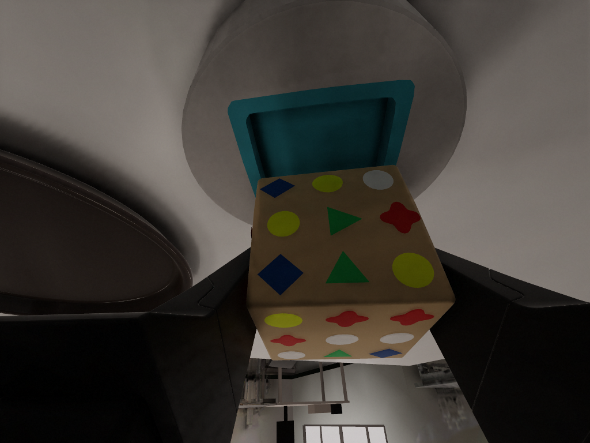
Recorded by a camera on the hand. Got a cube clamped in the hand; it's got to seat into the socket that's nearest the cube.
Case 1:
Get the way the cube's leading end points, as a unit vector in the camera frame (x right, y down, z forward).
[-0.01, -0.75, 0.66]
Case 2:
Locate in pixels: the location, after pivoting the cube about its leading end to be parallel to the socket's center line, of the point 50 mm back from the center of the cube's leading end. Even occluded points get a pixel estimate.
(343, 324)
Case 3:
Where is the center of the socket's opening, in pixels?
(321, 164)
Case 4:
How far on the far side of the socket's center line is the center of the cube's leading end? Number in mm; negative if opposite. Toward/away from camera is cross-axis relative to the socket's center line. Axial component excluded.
18.0
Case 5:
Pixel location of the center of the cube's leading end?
(327, 216)
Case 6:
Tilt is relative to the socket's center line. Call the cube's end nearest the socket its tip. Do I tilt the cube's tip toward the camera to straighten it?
Yes.
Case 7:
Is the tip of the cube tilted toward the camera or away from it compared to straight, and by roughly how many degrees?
Away from the camera, 5.0°
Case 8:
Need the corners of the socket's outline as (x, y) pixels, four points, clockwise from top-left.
(240, 114), (398, 93), (377, 199), (270, 210)
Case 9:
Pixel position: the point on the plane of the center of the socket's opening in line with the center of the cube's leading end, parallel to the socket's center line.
(323, 190)
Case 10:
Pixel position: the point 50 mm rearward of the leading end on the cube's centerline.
(340, 320)
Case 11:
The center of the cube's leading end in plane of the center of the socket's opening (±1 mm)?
no
